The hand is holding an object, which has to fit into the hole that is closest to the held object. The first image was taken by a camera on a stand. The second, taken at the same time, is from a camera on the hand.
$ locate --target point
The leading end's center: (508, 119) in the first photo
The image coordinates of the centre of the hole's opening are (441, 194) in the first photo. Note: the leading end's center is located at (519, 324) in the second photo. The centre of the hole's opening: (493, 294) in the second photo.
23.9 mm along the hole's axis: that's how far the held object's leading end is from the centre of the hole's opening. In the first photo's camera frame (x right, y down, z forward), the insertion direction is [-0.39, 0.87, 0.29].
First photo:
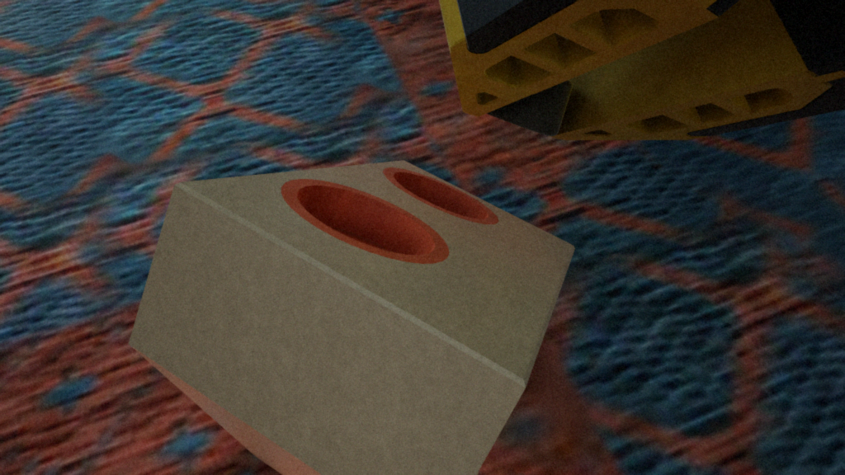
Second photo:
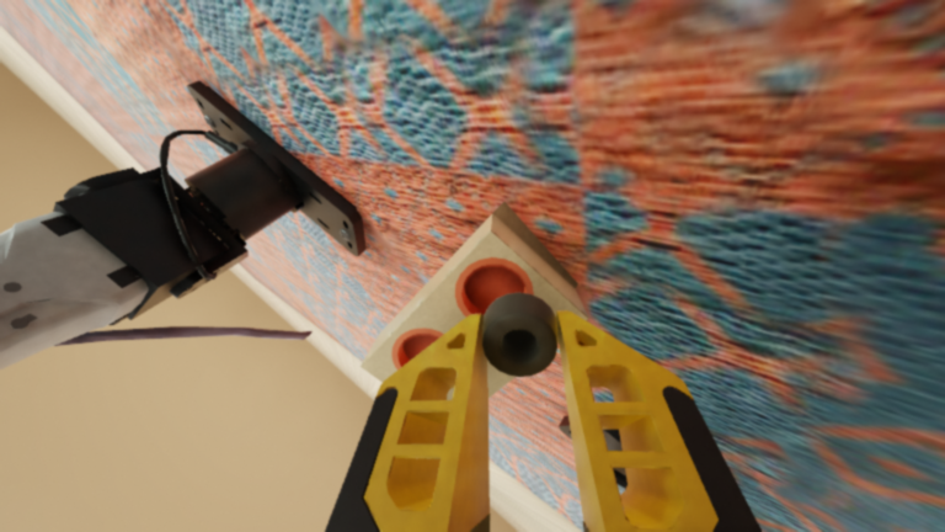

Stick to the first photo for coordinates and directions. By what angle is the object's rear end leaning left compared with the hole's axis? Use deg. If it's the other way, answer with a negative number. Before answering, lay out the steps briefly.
Leading end at (508, 119)
10 mm back along its center line: (523, 81)
If it were straight, that would be at (526, 82)
The difference has a component of 2.6 px left
At about 4.0 px/mm, that's 2.6 / 4.0 = 0.6 mm
Its rear end leans asin(0.6 / 10) = 3° that way, so its leading end points right
Answer: 3
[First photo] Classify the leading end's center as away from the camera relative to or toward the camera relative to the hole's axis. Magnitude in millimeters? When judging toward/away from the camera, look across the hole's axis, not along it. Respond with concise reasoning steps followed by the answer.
The first photo: leading end at (508, 119), hole at (441, 194)
The second photo: leading end at (519, 324), hole at (493, 294)
Let g be the gap along the axis, d the offset away from the first photo's camera, and s the offset to the right in the first photo
s ≈ 7.7 mm
In the first photo it looks 24.4 mm out along the axis: 0.98 g + 0.21 d - 0.01 s = 24.4
In the second photo it looks 10.1 mm out along the axis: 0.45 g - 0.78 d + 0.44 s = 10.1
Solving: g = 23.9 mm, d = 5.2 mm
Answer: away, 5.2 mm
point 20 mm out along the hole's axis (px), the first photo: (473, 122)
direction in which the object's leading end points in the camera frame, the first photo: [-0.33, 0.90, 0.29]
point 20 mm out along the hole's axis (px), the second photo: (492, 319)
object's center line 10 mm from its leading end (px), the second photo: (519, 340)
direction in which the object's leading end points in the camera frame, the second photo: [0.13, -0.34, 0.93]
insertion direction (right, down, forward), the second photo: [0.08, -0.37, 0.93]
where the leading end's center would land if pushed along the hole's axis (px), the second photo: (516, 293)
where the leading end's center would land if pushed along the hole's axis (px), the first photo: (469, 203)
